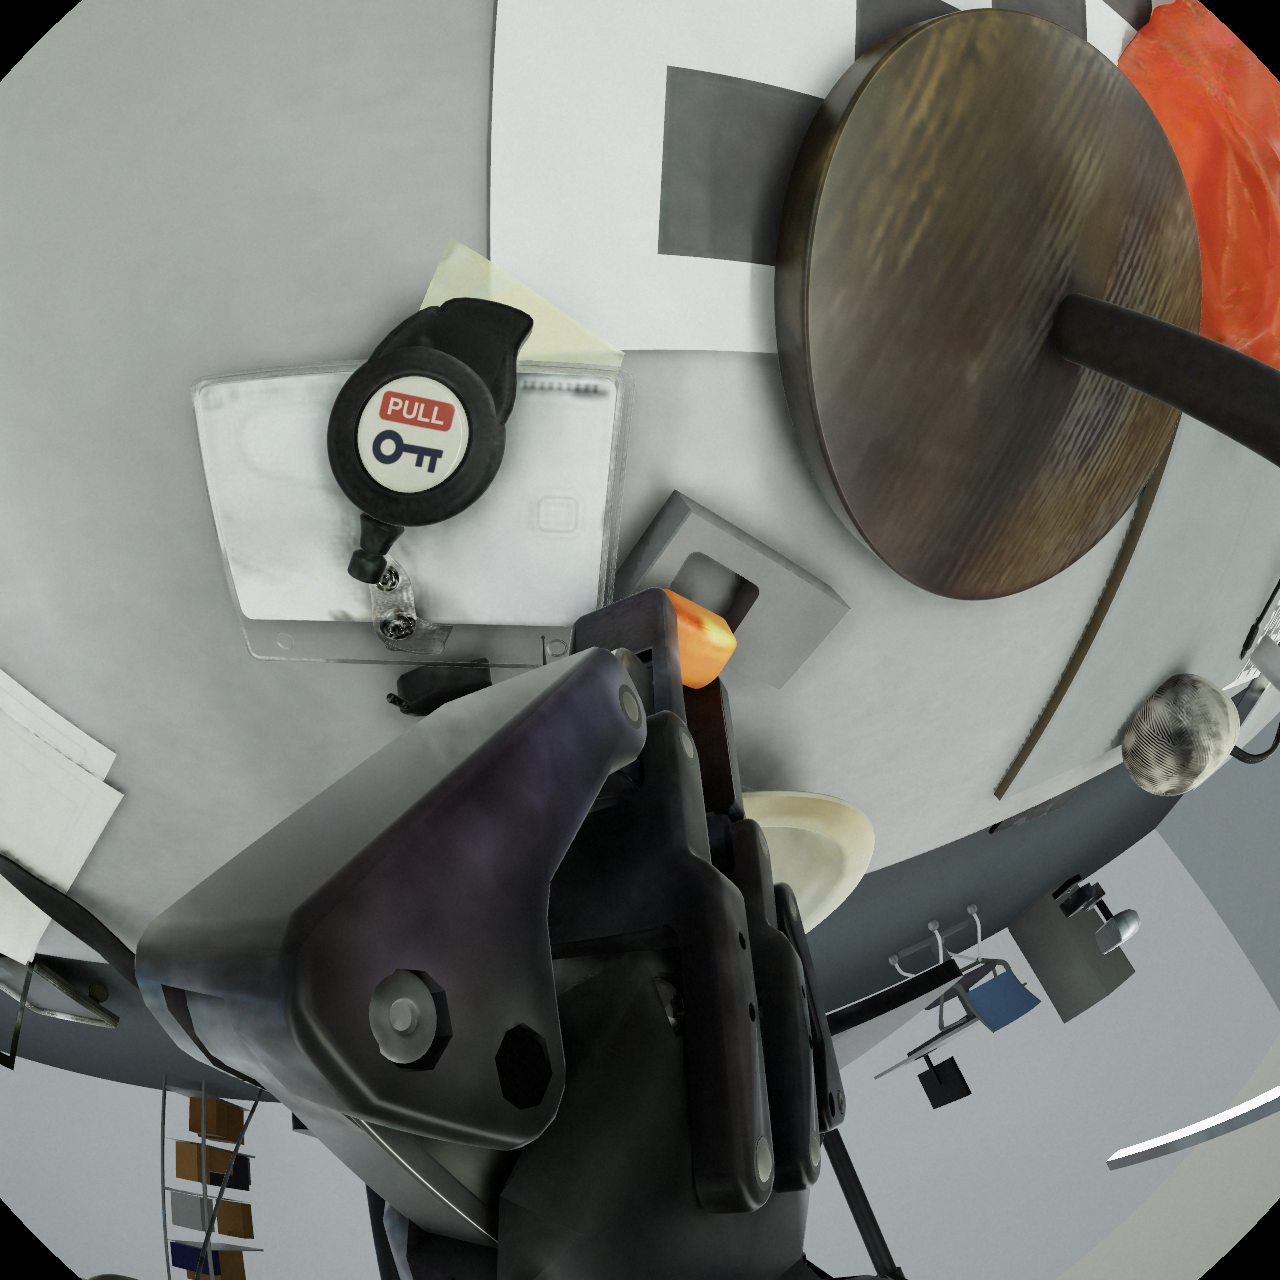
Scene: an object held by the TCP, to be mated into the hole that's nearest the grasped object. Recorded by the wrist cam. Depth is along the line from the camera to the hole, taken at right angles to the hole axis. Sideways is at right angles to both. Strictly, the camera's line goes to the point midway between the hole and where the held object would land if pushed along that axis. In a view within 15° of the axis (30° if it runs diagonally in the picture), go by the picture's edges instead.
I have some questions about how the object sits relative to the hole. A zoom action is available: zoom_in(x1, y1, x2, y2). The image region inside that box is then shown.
zoom_in(540, 470, 820, 750)
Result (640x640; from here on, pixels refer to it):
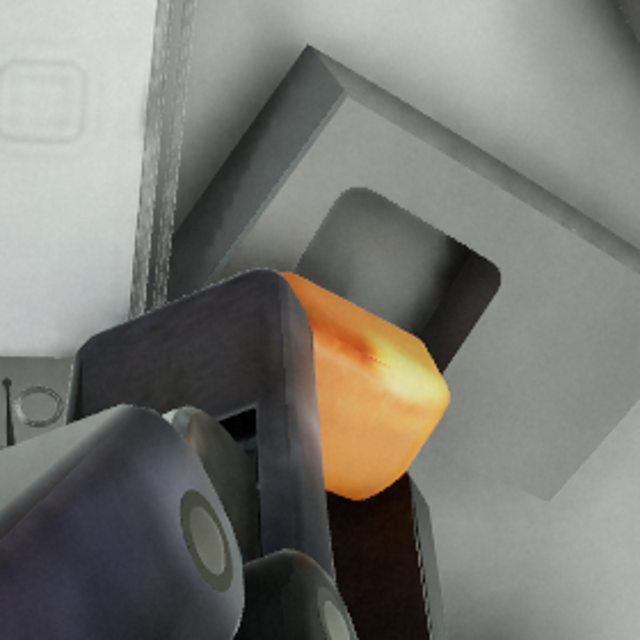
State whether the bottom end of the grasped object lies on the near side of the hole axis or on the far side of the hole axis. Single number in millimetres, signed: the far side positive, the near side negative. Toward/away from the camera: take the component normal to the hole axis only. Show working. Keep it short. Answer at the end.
Leading end at (312, 356), hole at (389, 296)
Gap along the axis ≈ 0.7 mm
Pushed straight in, it lands at (310, 352)
Its miss has a component of 8.3 px to the far side
Scale that way ≈ 7.49 px/mm
Offset = 8.3 / 7.49 = 1.1 mm
Final answer: 1.1
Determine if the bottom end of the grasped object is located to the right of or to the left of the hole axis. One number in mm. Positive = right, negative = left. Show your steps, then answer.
Leading end at (312, 356), hole at (389, 296)
Gap along the axis ≈ 0.7 mm
Pushed straight in, it lands at (310, 352)
Its miss has a component of 95.9 px left
Scale that way ≈ 9.72 px/mm
Offset = 95.9 / 9.72 = 9.9 mm
Final answer: -9.9
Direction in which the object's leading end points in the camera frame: [-0.25, -0.59, 0.77]
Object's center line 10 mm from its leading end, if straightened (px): (343, 414)
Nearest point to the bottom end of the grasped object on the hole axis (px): (391, 300)
